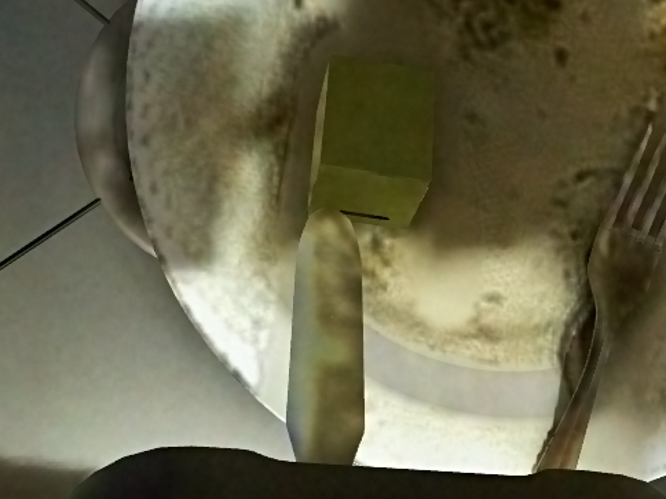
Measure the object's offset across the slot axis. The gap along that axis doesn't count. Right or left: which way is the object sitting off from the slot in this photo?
left
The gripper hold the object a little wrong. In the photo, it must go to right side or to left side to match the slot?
Right side
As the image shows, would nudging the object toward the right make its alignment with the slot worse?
No
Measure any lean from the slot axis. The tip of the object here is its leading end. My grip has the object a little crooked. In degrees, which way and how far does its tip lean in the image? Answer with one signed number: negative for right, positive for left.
2°
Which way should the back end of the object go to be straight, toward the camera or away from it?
Away from the camera, by 21°.
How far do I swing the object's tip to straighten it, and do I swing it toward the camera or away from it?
21°, toward the camera
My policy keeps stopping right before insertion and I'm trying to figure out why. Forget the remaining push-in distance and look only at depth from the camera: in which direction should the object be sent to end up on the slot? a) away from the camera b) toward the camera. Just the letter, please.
a
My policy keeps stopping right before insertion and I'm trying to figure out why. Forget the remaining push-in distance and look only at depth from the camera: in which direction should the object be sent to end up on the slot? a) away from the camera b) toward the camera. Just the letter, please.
a
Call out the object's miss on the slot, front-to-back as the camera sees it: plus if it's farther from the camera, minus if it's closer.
-21 mm
